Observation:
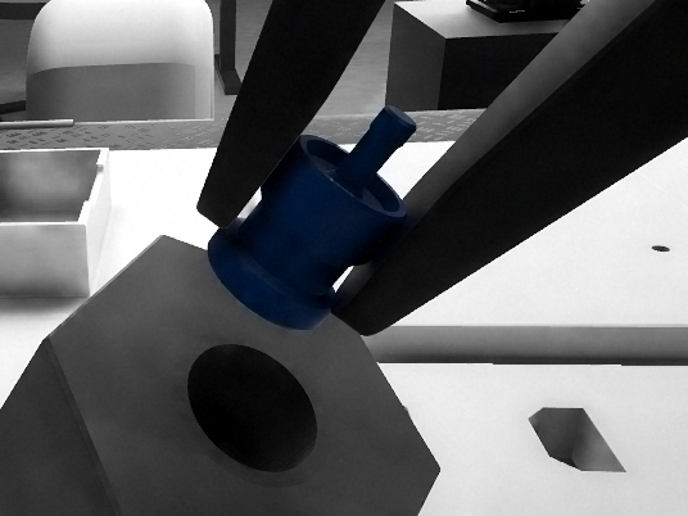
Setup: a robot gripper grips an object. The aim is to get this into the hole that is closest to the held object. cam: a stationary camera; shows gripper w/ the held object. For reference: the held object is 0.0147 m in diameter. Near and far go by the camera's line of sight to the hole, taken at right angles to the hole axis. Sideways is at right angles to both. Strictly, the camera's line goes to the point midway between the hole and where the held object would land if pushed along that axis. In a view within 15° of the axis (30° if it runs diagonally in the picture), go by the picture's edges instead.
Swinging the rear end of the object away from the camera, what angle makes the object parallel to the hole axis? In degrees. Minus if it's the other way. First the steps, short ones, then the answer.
If it were straight, the object would be seen about 50° from end-on
It's seen about 67° from end-on
Its rear end leans 67 - 50 = 17° away from the camera, so its leading end points towards the camera
So: -17
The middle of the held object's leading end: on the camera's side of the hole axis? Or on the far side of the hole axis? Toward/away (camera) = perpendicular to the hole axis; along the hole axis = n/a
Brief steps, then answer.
Leading end at [261, 284], hole at [253, 405]
Gap along the axis ≈ 7.1 mm
Pushed straight in, it lands at [229, 320]
Its miss has a component of 46.7 px away from the camera
Scale that way ≈ 6.38 px/mm
Offset = 46.7 / 6.38 = 7.3 mm
So: Far side
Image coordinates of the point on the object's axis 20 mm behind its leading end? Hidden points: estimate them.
[386, 135]
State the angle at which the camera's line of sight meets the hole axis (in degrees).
44°
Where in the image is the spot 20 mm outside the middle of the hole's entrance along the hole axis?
[364, 298]
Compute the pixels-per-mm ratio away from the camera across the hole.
6.7
